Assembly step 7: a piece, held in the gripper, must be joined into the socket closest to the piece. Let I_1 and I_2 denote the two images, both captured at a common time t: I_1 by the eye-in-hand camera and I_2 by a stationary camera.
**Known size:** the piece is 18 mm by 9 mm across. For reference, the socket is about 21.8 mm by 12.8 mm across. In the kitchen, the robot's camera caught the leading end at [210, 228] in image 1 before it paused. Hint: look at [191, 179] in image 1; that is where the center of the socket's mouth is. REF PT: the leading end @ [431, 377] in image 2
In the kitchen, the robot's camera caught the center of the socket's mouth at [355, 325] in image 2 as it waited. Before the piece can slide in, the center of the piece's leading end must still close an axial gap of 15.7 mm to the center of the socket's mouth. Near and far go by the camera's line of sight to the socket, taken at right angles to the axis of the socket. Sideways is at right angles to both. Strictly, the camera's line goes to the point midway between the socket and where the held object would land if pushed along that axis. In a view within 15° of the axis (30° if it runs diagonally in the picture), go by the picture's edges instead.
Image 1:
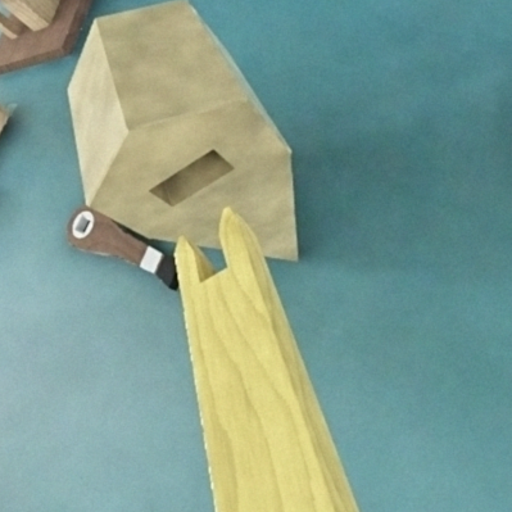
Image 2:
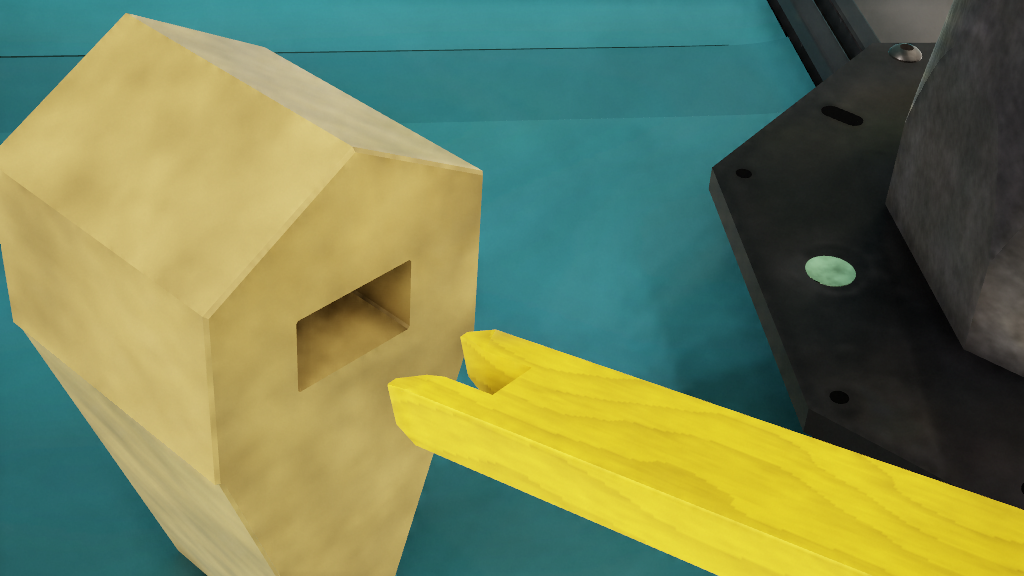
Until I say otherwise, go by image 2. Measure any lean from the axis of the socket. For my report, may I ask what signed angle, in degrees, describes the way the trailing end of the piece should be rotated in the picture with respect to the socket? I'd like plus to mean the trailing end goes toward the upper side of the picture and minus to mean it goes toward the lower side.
-9.5°

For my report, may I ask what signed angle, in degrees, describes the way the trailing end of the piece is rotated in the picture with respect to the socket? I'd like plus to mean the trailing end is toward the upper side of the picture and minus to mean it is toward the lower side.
+9.5°

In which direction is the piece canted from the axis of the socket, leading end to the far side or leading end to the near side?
far side

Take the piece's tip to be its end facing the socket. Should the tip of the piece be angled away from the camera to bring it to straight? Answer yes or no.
no

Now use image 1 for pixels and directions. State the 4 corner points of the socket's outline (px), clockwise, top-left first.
[147, 190], [213, 148], [235, 168], [172, 207]

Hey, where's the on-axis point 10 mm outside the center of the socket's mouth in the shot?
[203, 209]

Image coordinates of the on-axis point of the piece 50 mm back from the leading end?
[275, 474]

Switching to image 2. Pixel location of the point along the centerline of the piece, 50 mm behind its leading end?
[723, 489]

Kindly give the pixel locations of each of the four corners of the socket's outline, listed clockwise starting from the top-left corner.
[296, 322], [411, 258], [409, 328], [298, 393]

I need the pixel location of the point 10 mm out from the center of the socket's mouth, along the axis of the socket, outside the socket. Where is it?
[403, 357]

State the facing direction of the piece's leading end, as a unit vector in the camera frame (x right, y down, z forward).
[-0.72, -0.22, 0.66]

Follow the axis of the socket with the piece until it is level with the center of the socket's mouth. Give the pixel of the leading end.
[355, 325]

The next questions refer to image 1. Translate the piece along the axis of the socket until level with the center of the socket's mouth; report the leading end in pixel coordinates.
[191, 179]

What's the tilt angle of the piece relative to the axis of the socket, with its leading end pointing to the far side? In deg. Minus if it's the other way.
14.2

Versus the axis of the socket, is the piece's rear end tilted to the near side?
yes
